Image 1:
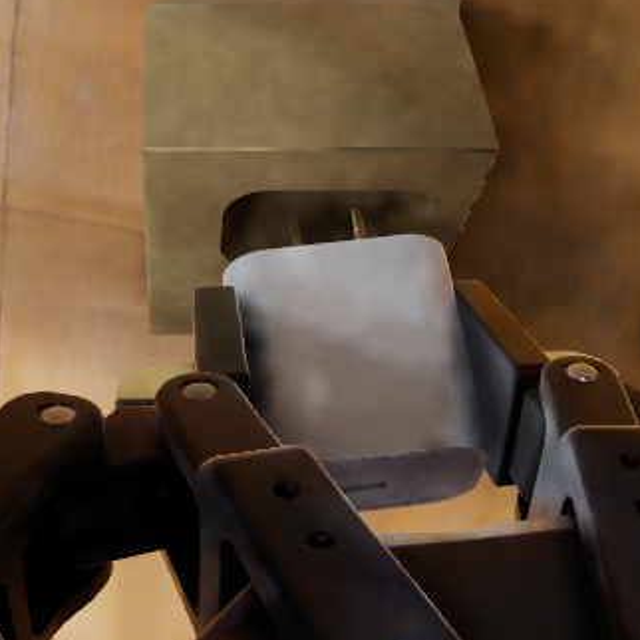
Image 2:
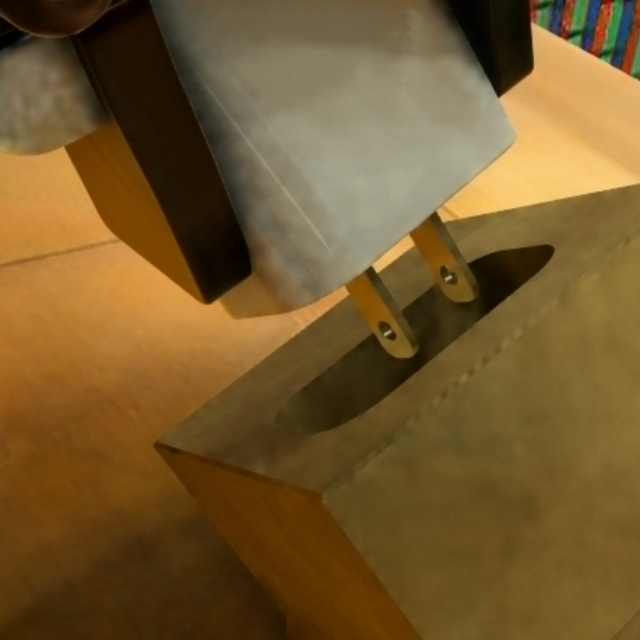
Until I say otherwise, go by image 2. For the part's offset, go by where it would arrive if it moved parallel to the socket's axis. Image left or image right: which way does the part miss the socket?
Image right

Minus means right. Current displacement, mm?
-3.4 mm

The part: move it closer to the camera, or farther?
Farther

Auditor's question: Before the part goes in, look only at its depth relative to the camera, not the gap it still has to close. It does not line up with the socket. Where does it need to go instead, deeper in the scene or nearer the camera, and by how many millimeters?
Deeper in the scene, 5.3 mm

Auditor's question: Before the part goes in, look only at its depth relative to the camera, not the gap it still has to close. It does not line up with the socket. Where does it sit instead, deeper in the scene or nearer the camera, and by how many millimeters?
Nearer the camera, 5.3 mm

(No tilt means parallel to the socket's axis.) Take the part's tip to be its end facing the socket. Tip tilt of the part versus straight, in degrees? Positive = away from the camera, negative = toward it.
+3.4°

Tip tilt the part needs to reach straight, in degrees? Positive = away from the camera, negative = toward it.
-3.4°

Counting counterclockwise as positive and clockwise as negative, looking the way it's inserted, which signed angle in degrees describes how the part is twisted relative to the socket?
9.0°

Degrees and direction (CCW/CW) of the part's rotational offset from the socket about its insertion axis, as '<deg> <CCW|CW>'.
9.0 CCW

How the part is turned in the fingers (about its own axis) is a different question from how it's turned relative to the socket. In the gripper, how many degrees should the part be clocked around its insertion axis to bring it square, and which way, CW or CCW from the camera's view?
8.9° CW
